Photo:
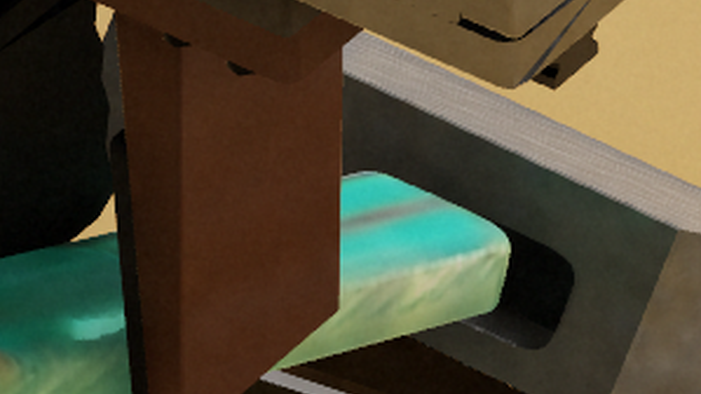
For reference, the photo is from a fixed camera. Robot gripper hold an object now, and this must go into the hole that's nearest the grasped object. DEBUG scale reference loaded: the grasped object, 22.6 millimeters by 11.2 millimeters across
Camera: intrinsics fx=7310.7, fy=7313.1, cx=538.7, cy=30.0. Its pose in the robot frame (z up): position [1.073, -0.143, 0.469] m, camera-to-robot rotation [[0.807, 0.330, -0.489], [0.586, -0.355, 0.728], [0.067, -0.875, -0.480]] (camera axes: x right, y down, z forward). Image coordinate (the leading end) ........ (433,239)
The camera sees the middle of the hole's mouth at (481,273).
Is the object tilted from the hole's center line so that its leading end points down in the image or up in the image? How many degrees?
15 degrees up

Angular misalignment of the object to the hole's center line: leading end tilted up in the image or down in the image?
Up

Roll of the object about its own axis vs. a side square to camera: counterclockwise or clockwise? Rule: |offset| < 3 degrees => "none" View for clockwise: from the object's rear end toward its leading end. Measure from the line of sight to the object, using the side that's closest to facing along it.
Clockwise

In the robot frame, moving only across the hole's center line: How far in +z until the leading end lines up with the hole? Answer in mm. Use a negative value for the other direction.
-2.0

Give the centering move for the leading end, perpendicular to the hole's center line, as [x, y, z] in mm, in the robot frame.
[2.2, -1.2, -2.0]

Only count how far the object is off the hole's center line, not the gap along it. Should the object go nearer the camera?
Yes

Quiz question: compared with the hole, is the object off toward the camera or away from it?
Away from it

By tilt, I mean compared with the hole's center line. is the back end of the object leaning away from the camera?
yes

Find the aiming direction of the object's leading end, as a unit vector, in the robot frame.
[0.00, 0.97, -0.25]

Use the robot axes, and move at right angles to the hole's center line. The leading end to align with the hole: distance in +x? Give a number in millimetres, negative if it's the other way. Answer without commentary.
2.2
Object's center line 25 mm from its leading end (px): (305,272)
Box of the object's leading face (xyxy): [348, 161, 520, 318]
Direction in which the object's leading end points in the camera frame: [0.55, -0.12, 0.82]
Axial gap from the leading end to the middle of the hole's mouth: 9.2 mm
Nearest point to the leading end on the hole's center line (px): (442,265)
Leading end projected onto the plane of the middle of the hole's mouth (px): (472,247)
